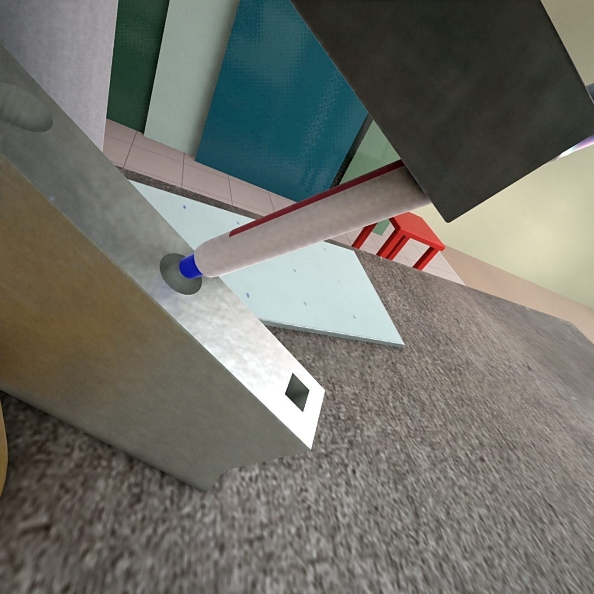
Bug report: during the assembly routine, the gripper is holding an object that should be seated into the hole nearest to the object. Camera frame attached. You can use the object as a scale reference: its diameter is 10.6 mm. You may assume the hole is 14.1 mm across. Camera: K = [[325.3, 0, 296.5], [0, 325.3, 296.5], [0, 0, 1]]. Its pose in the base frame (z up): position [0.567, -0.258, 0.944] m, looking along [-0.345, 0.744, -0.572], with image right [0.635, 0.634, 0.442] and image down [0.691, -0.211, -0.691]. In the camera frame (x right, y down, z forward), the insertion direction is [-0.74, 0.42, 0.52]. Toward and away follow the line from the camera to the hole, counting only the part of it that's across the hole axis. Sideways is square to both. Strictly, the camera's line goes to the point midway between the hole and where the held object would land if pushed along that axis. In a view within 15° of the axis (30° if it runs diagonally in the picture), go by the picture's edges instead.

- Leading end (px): (186, 268)
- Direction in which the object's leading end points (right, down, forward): [-0.86, 0.23, 0.46]
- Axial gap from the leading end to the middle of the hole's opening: 1.1 mm
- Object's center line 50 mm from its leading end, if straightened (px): (313, 163)
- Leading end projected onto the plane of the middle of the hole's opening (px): (184, 270)

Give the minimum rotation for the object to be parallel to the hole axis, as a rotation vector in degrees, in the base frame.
[5, -13, 0]

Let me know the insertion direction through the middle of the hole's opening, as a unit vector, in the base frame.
[-0.36, -0.17, -0.92]

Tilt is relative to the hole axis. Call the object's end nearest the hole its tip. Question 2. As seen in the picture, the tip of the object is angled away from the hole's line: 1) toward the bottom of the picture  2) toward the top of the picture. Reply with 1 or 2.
2

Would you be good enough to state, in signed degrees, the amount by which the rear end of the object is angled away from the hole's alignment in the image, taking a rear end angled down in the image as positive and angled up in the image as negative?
+13.6°

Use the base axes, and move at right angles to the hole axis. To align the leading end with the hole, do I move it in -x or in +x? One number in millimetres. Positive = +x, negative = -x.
0.9

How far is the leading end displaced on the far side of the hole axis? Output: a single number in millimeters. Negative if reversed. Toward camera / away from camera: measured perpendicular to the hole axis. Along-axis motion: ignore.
1.6
